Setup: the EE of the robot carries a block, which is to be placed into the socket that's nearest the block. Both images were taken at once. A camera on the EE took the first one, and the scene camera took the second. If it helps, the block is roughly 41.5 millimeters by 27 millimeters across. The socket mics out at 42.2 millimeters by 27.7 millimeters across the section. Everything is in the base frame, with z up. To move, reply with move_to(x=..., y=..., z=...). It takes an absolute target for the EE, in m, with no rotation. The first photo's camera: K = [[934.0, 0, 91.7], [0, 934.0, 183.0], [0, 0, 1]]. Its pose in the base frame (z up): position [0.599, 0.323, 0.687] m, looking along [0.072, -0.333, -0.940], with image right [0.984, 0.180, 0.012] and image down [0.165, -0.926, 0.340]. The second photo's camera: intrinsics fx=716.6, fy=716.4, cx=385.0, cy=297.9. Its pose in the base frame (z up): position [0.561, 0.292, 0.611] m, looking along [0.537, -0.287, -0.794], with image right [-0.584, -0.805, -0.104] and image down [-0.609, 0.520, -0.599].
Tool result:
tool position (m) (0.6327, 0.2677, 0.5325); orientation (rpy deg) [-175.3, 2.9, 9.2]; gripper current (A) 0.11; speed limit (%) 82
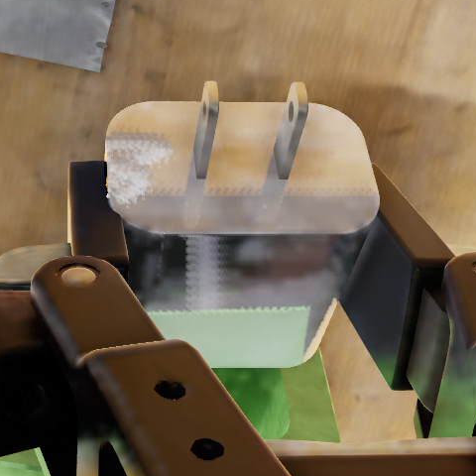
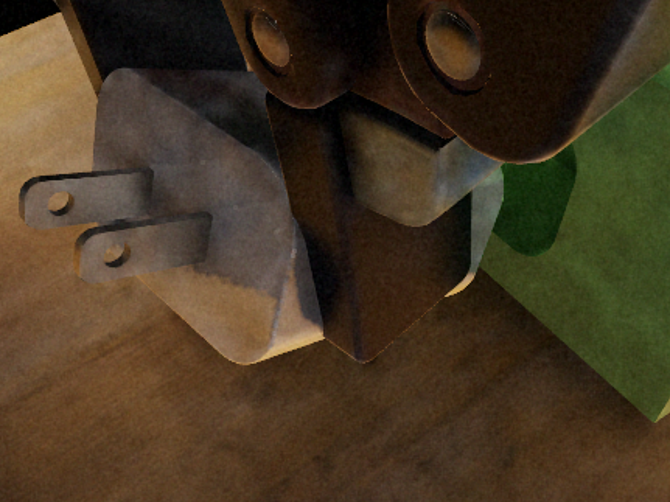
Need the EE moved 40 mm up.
move_to(x=0.6327, y=0.2677, z=0.5725)
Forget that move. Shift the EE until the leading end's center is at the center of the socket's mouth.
move_to(x=0.6330, y=0.2484, z=0.5281)
